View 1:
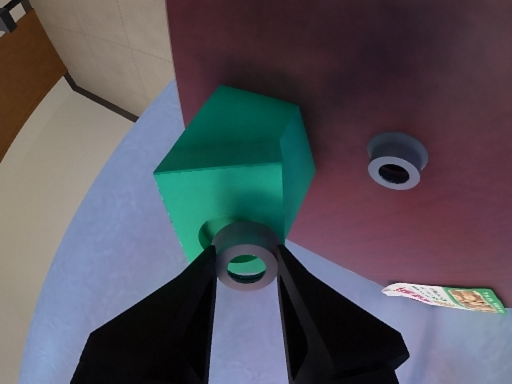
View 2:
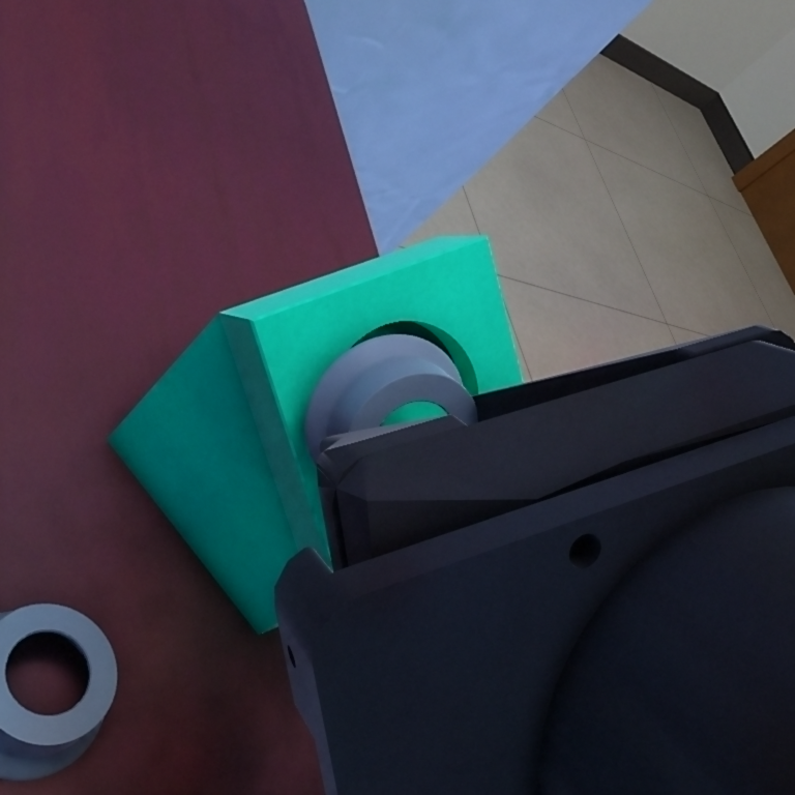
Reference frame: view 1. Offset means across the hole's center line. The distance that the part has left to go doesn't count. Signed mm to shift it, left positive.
8 mm
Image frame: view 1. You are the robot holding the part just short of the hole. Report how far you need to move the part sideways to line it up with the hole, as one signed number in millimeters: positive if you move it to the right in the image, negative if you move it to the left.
-8 mm
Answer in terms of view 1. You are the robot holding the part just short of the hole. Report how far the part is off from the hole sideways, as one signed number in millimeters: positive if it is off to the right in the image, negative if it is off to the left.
+8 mm
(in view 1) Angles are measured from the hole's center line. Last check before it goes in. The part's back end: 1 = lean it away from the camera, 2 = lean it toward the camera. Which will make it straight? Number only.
1
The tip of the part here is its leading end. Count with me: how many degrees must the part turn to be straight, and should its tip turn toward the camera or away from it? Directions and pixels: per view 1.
13 degrees, toward the camera.
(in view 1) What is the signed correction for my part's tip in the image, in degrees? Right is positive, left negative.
2°
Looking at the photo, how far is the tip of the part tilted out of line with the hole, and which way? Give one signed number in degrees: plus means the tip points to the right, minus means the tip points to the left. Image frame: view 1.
-2°
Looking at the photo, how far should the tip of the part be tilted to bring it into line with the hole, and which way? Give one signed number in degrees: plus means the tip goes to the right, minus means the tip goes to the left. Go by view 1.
2°
